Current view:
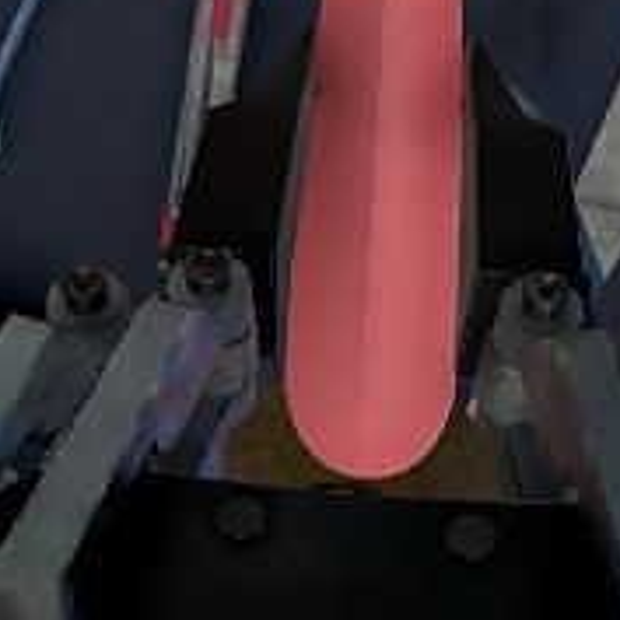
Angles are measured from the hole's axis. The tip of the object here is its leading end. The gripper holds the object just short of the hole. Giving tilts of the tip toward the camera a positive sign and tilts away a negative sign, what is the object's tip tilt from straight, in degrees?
+10°
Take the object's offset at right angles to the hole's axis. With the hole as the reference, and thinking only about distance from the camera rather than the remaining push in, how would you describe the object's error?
Closer to the camera than the target
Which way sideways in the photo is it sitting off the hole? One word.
left
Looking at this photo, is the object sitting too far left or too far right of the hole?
It's sitting too far left.
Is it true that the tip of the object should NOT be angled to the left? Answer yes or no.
no
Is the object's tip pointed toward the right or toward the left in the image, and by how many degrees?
Toward the right, 10°
